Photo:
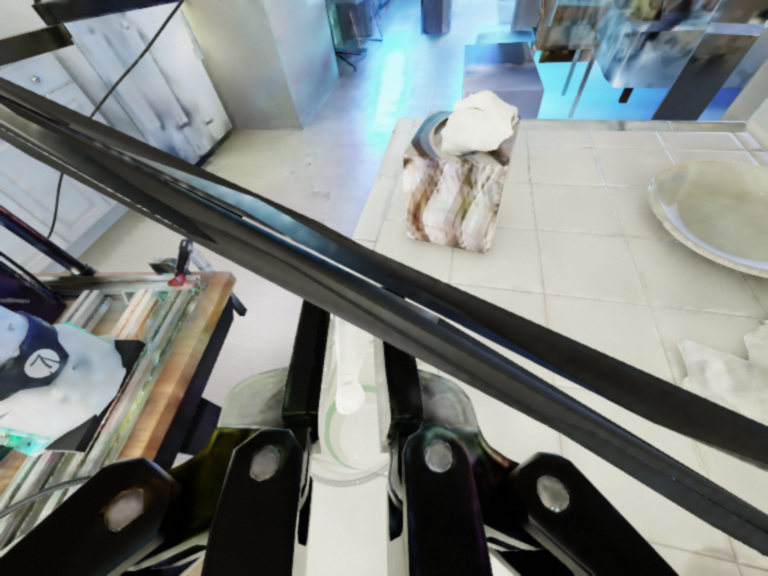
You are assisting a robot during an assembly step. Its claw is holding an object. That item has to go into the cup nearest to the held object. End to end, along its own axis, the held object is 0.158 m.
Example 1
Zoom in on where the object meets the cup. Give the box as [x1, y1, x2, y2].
[160, 216, 520, 576]
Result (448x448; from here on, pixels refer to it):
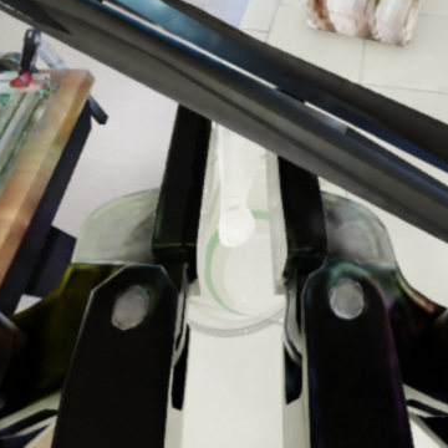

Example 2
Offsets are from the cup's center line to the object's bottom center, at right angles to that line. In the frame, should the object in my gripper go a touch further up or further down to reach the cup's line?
up

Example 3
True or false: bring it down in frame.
False

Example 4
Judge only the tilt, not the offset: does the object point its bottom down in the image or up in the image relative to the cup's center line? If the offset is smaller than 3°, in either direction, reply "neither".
neither

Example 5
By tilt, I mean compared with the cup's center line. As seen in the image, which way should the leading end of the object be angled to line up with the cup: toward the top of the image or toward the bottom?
bottom

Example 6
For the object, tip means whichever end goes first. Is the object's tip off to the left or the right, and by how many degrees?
The left, 12°

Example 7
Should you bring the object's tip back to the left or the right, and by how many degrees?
The right, 12°

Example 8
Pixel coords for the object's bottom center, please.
(229, 245)

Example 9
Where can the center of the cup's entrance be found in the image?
(233, 230)

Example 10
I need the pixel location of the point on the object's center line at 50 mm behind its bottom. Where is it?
(232, 218)

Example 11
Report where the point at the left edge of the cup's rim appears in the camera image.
(151, 232)

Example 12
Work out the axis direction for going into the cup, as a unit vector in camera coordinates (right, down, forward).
[0.09, 0.59, 0.80]

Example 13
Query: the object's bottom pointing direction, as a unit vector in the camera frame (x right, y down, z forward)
[-0.13, 0.56, 0.82]

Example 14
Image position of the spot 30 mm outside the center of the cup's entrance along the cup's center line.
(221, 212)

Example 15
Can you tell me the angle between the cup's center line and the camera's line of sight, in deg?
20°

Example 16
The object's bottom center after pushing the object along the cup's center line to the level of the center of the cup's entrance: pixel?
(229, 245)

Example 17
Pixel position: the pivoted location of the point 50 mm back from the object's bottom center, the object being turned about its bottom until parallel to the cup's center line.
(206, 214)
